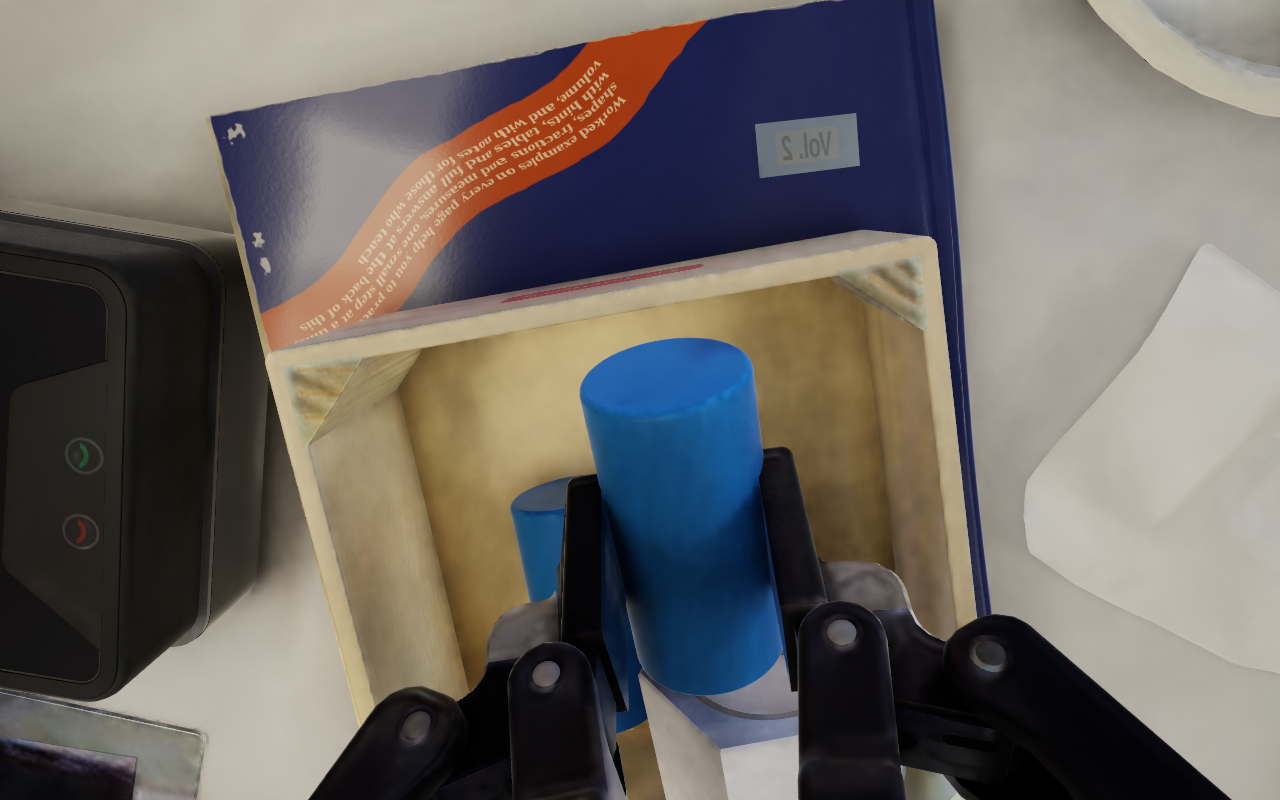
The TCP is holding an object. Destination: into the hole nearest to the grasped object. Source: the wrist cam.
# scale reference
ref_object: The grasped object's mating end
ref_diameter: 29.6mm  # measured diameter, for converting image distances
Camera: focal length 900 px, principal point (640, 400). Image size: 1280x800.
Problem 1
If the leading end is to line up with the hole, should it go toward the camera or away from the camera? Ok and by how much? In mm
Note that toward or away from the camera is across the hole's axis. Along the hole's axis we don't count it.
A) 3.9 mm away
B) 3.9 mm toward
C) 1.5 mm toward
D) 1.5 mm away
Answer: A
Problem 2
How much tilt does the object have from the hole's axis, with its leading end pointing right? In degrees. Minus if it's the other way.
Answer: 0
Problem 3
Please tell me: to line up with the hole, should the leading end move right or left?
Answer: Right
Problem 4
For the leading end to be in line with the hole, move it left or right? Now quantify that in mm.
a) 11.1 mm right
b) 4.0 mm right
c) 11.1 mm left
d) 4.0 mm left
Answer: a
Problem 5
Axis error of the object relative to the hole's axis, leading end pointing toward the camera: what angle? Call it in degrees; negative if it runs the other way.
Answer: -1
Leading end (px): (710, 642)
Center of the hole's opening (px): (767, 649)
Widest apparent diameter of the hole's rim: 170 px
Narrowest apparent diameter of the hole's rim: 119 px
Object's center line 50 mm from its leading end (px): (673, 424)
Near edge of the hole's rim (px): (780, 713)
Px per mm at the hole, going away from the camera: 3.5
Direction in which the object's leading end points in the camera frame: [0.17, 0.88, 0.45]
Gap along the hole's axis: 7.5 mm
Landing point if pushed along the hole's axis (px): (715, 670)
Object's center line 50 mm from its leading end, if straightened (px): (672, 422)
